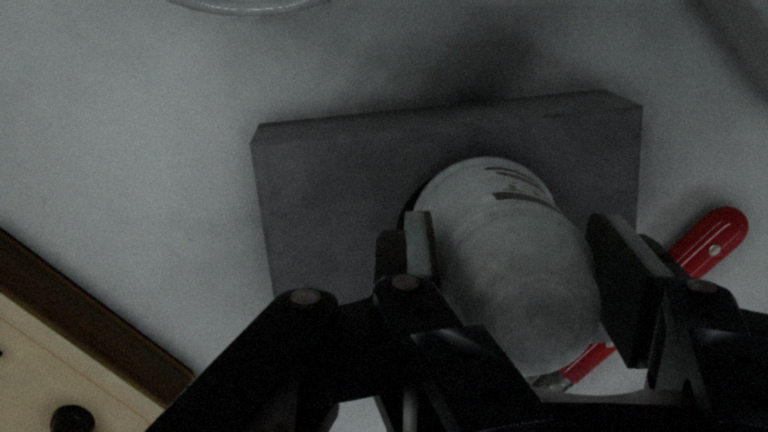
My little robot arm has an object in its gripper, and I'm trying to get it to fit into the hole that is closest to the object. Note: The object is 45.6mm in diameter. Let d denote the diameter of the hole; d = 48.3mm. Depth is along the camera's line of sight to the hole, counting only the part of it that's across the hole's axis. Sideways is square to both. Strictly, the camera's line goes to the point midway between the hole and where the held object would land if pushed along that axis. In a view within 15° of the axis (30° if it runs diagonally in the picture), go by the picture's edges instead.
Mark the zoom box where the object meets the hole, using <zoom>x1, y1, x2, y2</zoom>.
<zoom>190, 0, 590, 400</zoom>
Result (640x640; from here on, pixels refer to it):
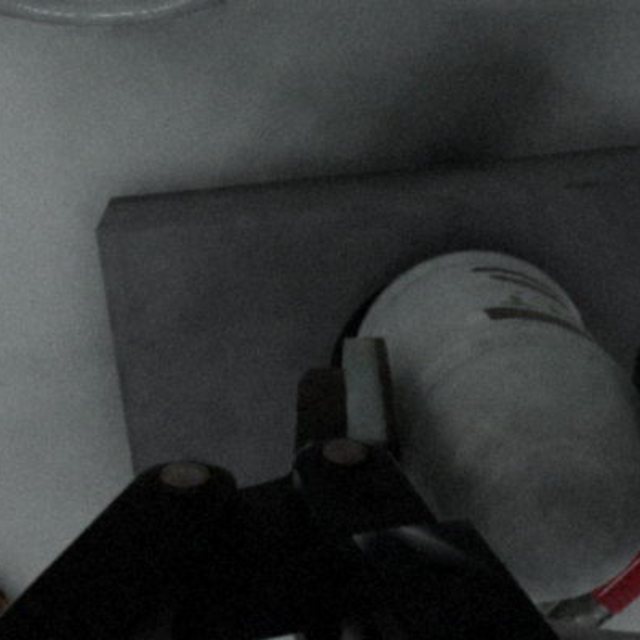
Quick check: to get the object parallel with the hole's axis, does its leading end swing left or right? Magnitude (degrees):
0 deg
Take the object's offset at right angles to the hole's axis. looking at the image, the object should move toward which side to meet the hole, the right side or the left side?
the left side
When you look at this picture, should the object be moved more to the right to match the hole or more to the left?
left
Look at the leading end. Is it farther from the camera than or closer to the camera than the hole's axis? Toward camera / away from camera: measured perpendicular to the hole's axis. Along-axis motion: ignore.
closer
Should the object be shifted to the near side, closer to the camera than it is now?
No
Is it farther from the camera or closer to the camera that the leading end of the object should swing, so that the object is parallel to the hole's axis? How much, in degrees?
closer, 7 deg
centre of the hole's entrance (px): x=449, y=380
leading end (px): x=469, y=366
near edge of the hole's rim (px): x=393, y=280
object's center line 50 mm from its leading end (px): x=523, y=458
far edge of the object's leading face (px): x=522, y=462
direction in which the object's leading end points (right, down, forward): [-0.01, -0.25, 0.97]
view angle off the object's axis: 18 deg
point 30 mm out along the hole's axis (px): x=483, y=446
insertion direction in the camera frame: [-0.07, -0.35, 0.93]
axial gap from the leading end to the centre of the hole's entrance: 4.4 mm
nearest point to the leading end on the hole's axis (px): x=453, y=389
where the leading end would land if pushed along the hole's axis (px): x=464, y=358
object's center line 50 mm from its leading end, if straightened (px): x=541, y=489
